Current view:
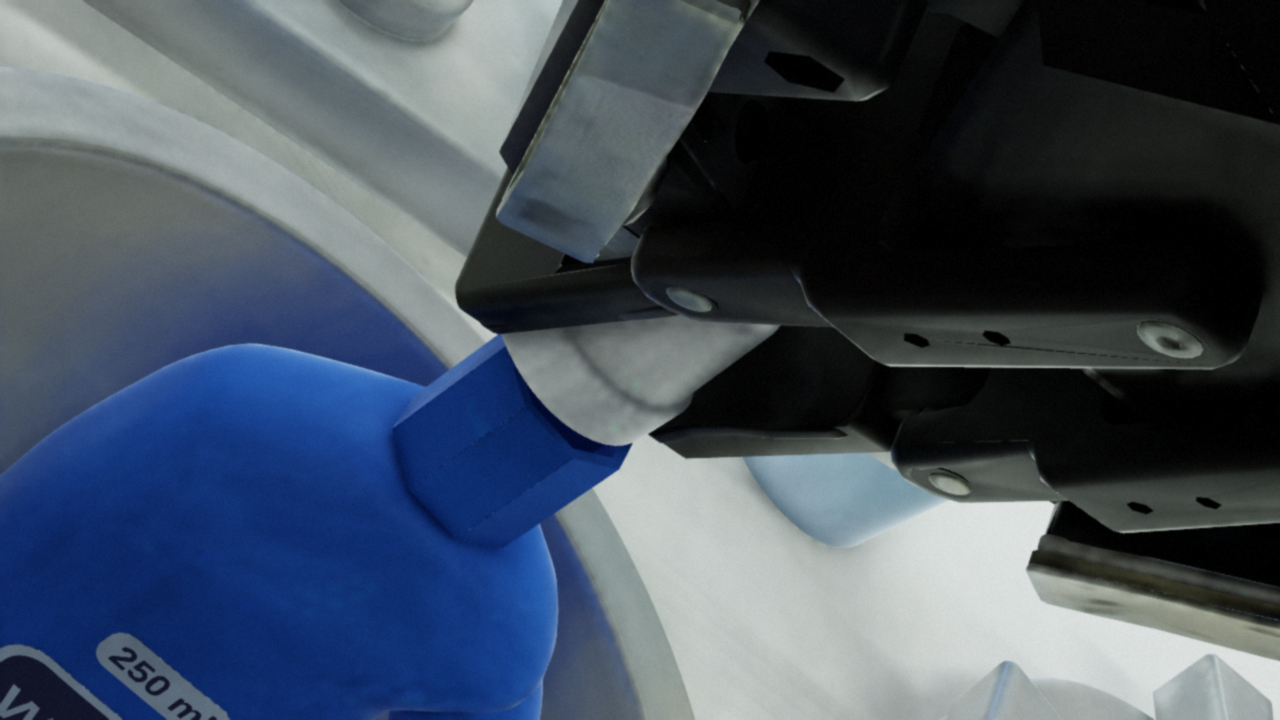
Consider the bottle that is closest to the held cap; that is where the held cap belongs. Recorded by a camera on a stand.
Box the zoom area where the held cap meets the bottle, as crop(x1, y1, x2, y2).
crop(420, 230, 750, 560)
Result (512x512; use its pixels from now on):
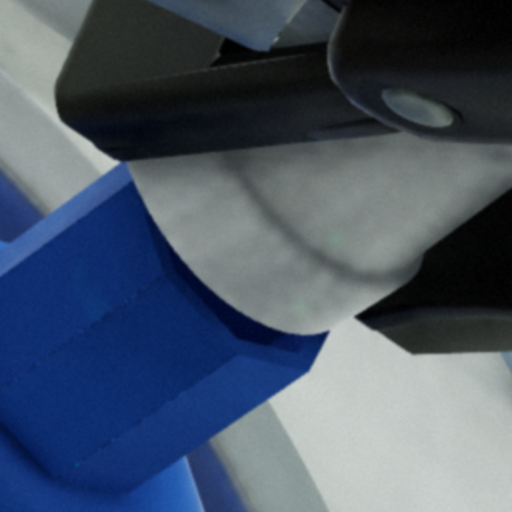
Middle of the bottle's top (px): (238, 249)
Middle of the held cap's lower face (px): (240, 178)
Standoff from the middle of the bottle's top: 2.7 mm
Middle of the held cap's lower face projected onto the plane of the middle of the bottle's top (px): (213, 197)
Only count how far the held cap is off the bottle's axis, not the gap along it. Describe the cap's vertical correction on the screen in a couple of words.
Move it down
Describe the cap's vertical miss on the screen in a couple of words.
Too far up
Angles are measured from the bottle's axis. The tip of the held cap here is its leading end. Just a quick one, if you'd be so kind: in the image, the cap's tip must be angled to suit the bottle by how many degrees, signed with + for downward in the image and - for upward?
+2°
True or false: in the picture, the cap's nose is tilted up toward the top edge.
True
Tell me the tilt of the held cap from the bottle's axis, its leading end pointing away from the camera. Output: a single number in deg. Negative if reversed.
+1
